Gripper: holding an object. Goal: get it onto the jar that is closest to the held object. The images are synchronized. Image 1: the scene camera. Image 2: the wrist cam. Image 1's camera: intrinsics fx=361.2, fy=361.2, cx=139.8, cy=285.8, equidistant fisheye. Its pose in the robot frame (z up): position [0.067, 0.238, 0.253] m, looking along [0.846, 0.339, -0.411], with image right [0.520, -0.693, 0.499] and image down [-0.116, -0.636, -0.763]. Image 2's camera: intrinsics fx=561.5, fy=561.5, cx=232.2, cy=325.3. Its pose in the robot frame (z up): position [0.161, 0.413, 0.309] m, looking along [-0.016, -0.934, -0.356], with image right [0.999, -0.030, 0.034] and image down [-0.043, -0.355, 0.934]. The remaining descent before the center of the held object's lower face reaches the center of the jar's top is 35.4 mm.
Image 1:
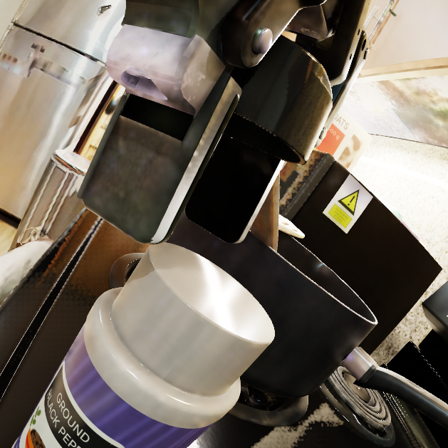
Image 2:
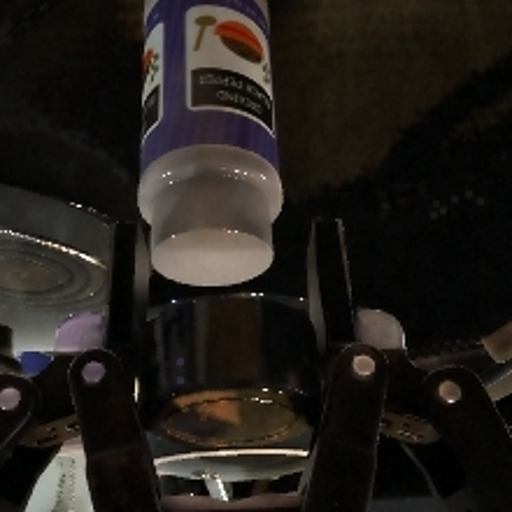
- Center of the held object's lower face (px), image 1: (228, 125)
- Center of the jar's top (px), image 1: (215, 287)
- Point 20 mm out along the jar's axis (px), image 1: (262, 222)
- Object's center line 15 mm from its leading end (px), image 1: (251, 78)
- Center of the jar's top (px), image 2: (212, 260)
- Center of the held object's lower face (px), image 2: (228, 342)
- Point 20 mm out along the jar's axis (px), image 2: (213, 319)
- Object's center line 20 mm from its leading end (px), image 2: (231, 416)
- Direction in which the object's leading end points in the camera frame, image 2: [-0.04, -0.88, 0.48]
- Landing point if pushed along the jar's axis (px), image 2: (224, 221)
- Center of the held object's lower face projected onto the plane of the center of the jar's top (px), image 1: (158, 233)
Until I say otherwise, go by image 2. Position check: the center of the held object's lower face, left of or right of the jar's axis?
Right
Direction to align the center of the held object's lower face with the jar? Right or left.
Left
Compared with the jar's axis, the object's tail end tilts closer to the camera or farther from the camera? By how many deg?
Closer, 8°
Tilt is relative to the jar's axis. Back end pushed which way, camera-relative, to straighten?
Away from the camera.
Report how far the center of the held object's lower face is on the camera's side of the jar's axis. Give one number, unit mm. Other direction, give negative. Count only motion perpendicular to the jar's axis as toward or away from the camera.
23.2
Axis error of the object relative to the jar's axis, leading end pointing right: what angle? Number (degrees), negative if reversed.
0
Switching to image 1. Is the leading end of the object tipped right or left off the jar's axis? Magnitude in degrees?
Right, 7°
